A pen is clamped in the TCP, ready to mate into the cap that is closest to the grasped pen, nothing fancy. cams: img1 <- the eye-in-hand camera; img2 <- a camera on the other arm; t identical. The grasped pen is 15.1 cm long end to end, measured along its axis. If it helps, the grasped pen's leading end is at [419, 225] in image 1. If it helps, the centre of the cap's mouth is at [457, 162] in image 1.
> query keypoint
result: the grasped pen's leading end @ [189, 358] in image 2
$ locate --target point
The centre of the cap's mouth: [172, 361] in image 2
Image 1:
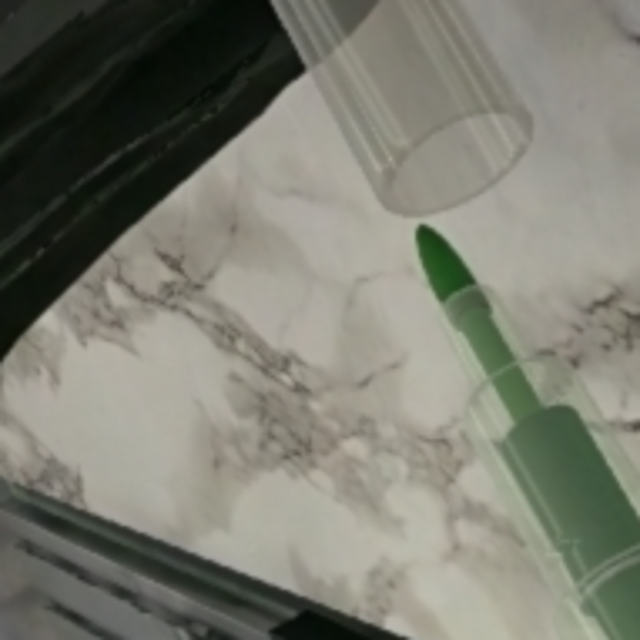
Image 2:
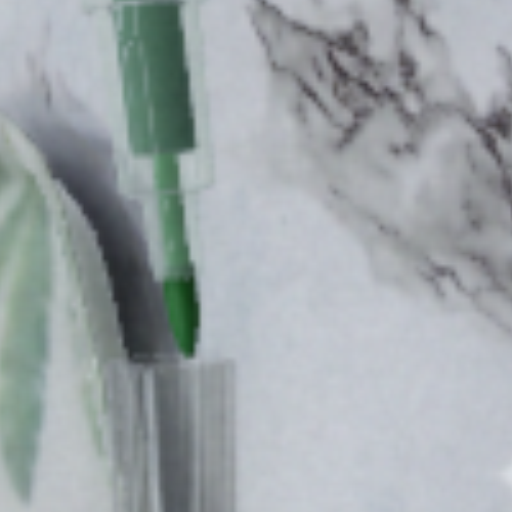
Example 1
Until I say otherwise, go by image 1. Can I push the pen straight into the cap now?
Not yet. Swing the pen's back end 7° away from the camera, pivoting on its leading end. Move the pen 4 mm right and 3 mm towards the camera. Then slide it straight in.
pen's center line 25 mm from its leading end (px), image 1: [610, 555]
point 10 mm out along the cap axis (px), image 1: [538, 299]
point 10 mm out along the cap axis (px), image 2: [169, 236]
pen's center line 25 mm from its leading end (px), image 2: [149, 33]
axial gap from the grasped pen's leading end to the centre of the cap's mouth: 1 mm
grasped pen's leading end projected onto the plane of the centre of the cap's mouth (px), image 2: [189, 366]
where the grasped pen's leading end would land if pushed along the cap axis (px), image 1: [414, 216]
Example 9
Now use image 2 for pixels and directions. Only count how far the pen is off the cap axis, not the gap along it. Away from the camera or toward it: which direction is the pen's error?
Toward the camera.
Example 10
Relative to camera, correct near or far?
Far
